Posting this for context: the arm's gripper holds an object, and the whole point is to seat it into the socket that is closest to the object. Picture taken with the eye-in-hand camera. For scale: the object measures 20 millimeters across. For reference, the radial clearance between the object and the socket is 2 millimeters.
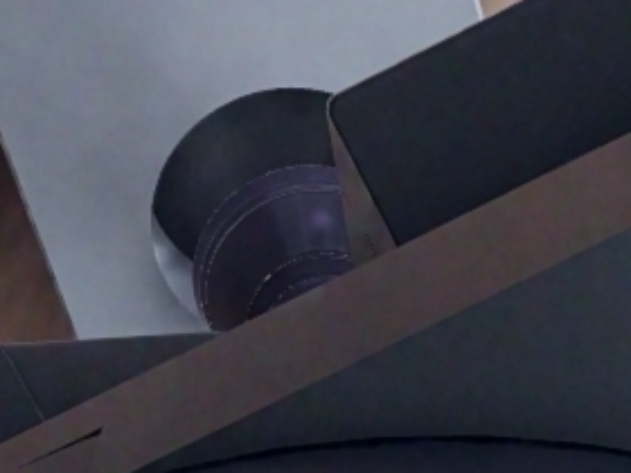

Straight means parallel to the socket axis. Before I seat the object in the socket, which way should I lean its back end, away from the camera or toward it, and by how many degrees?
Toward the camera, by 3 degrees.
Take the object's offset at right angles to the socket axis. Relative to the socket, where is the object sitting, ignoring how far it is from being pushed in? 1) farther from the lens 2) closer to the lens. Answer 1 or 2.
1
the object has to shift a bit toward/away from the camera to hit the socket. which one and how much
toward, 4 mm
